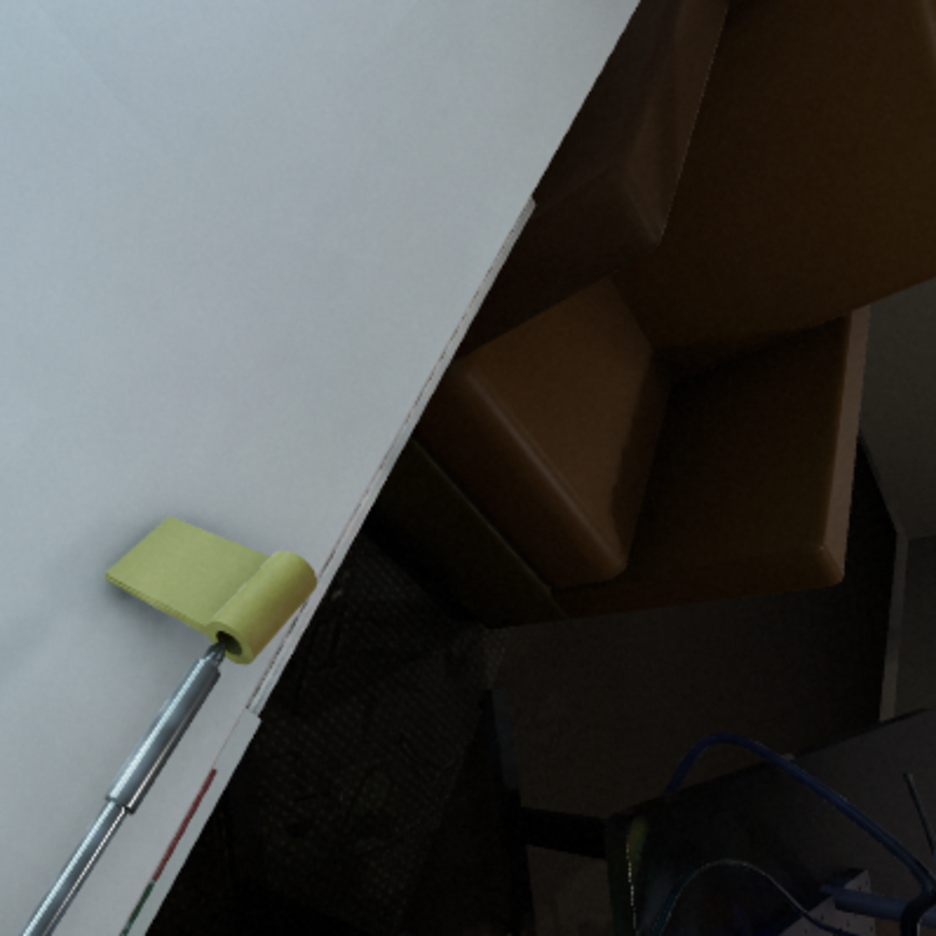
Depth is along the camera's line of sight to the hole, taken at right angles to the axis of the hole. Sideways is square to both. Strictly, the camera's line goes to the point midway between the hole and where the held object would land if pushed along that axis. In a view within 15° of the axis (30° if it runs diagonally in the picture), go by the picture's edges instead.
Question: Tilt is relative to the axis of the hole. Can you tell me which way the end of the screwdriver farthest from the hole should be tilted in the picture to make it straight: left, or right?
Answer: Left
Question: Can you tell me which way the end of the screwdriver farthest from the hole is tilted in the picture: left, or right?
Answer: Right
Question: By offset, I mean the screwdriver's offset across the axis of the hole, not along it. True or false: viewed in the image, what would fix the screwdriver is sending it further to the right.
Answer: True
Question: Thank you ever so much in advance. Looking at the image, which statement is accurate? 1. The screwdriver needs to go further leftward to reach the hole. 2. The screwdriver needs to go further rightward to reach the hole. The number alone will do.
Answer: 2
